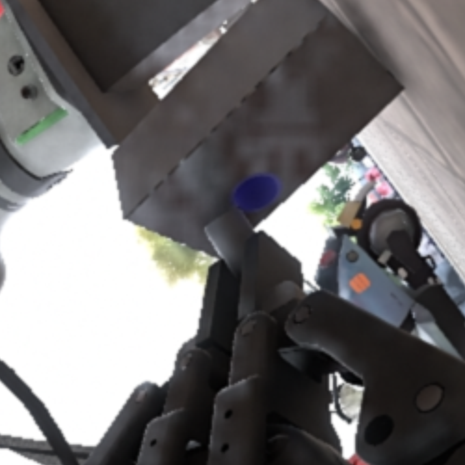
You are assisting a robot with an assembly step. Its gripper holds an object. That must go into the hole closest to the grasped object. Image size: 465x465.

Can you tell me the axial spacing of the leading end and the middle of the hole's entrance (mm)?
3.0 mm
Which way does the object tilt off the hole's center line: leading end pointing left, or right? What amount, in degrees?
left, 9°
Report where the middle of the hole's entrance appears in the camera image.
[256, 193]
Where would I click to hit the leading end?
[220, 215]
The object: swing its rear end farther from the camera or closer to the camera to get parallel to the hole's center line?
closer
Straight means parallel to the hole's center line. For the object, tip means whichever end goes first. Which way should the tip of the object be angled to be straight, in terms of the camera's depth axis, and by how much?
Away from the camera, 33°
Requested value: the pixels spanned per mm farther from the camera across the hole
1.9
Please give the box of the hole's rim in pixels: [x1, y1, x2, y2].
[234, 175, 278, 209]
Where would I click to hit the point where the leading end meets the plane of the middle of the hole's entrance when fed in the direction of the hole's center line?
[217, 209]
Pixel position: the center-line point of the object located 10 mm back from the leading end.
[235, 239]
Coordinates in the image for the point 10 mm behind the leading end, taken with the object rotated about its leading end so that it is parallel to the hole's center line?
[228, 236]
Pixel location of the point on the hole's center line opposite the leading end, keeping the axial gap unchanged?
[259, 199]
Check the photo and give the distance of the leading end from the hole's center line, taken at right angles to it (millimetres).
14.6 mm
